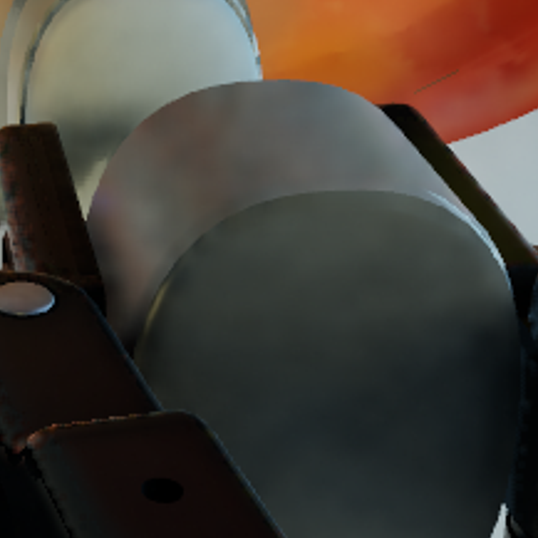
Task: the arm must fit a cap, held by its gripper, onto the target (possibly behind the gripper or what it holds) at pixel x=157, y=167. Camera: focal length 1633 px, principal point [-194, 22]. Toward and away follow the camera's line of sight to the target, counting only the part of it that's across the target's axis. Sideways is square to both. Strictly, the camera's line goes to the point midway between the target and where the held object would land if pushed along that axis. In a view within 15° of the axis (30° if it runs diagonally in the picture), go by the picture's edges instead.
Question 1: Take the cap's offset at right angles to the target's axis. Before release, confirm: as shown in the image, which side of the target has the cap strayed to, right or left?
Right
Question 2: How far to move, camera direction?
3.1 mm away from the camera.
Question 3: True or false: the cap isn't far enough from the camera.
True
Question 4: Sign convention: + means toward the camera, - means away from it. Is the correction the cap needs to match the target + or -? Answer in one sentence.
The correction is -.
